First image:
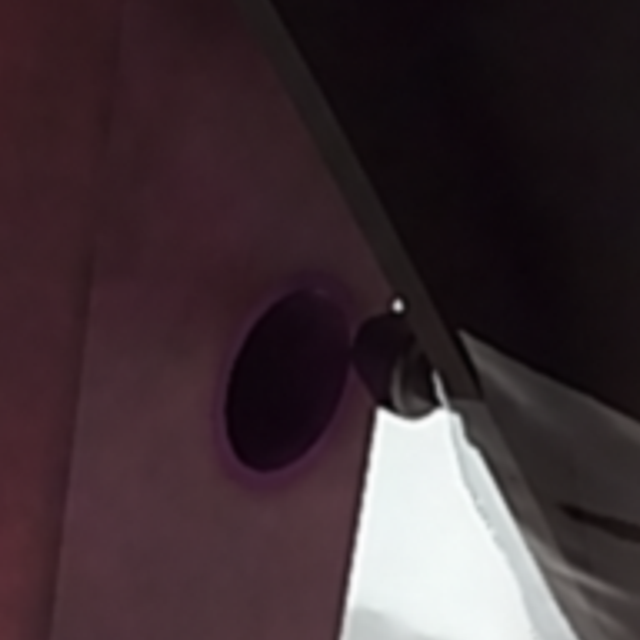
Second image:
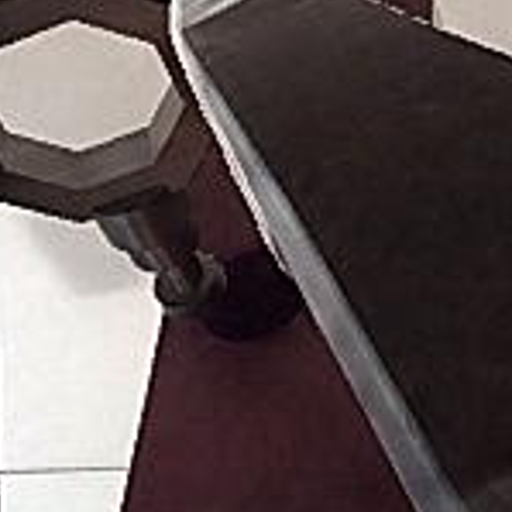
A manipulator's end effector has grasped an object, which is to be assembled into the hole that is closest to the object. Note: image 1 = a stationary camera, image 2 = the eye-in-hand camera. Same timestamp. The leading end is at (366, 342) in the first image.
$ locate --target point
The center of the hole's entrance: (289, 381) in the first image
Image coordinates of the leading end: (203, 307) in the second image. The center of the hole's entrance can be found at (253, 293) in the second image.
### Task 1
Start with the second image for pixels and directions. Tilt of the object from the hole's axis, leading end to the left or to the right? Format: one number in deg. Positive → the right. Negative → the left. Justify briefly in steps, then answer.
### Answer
Leading end at (203, 307)
30 mm back along its center line: (52, 49)
If it were straight, that would be at (46, 52)
The difference has a component of 6.3 px to the right
At about 14.34 px/mm, that's 6.3 / 14.34 = 0.4 mm
Its rear end leans asin(0.4 / 30) = 1° that way, so its leading end points to the left
Final answer: -1

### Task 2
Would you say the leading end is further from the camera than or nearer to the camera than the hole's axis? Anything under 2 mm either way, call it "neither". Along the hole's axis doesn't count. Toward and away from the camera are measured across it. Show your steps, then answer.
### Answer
The second image: leading end at (203, 307), hole at (253, 293)
The first image: leading end at (366, 342), hole at (289, 381)
Let g be the gap along the axis, d the offset away from the second image's camera, and s the offset to the right in the second image
s ≈ -4.3 mm
In the second image it looks 1.1 mm out along the axis: 0.68 g + 0.73 d + 0.02 s = 1.1
In the first image it looks -3.5 mm across the axis (down is positive): 0.61 d + 0.79 s = -3.5
Solving: g = 1.9 mm, d = -0.2 mm
Final answer: neither

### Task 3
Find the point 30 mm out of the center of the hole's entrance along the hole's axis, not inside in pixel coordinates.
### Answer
(109, 40)

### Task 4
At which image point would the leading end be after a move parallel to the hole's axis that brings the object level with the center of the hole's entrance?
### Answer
(211, 320)

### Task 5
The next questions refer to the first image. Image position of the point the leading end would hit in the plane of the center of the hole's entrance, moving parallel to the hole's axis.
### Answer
(337, 330)
